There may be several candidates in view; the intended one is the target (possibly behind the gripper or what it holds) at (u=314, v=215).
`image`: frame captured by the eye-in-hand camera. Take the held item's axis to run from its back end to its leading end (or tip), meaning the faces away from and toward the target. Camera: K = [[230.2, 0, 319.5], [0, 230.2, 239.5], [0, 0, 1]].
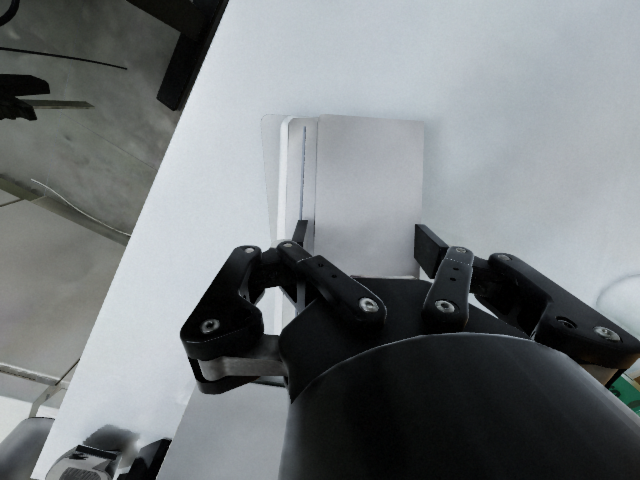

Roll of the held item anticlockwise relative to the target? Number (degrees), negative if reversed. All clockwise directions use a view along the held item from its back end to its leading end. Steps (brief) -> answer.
Across its leading end, its midline runs from x=339, y=352 to x=346, y=122
Matched to the target, that would run from x=341, y=352 to x=343, y=122
So it's rolled about 1° clockwise
=> -1
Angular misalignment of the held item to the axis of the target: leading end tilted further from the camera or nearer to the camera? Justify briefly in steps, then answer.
Leading end at x=342, y=237
20 mm back along its center line: x=346, y=237
If it were straight, that would be at x=345, y=251
The difference has a component of 12.0 px nearer to the camera
At about 1.23 px/mm, that's 12.0 / 1.23 = 9.8 mm
Its back end leans asin(9.8 / 20) = 29° that way, so its leading end points further from the camera
=> further
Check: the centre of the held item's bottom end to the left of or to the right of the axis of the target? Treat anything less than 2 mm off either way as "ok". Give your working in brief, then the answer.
Leading end at x=342, y=237, target at x=314, y=215
Gap along the axis ≈ 56.6 mm
Pushed straight on, it lands at x=335, y=209
Its miss has a component of 21.5 px to the right
Scale that way ≈ 1.01 px/mm
Offset = 21.5 / 1.01 = 21.3 mm
=> right
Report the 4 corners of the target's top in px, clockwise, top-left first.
x=259, y=114, x=372, y=117, x=352, y=283, x=274, y=283
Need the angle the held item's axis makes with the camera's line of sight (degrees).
7
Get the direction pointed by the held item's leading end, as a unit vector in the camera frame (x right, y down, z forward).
[-0.03, 0.00, 1.00]
